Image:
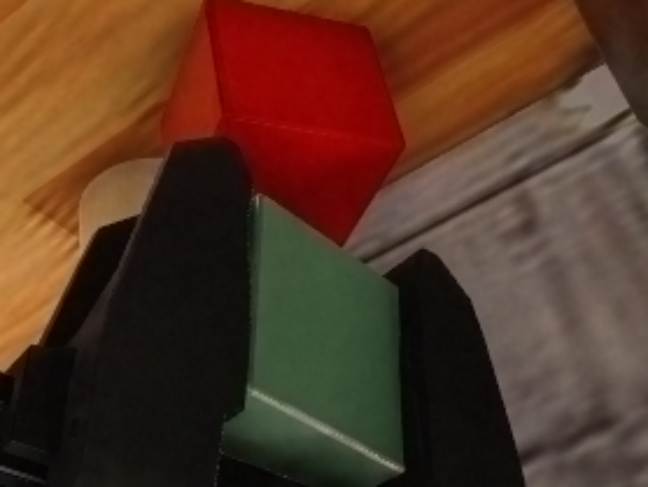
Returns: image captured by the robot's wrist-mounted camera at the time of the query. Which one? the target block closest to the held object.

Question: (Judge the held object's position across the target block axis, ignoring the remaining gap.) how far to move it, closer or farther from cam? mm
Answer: farther, 7.7 mm
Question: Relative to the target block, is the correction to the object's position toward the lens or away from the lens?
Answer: Away from the lens
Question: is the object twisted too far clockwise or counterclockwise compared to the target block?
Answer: clockwise
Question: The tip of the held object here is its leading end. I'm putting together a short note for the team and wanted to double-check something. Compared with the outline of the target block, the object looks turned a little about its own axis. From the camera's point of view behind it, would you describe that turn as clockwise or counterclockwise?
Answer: Clockwise
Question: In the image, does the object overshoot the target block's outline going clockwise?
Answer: Yes.
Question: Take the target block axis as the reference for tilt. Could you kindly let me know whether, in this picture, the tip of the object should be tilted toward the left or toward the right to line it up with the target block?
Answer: The tip should be tilted toward the left.
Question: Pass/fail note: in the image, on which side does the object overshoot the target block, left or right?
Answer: Left
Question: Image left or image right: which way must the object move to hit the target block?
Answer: Image right
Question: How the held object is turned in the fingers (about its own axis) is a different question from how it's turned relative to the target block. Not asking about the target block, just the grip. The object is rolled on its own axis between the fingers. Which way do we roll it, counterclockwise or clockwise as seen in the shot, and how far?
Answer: Counterclockwise, 9°
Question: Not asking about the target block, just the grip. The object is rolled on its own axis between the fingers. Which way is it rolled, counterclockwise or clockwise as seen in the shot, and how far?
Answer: Clockwise, 9°
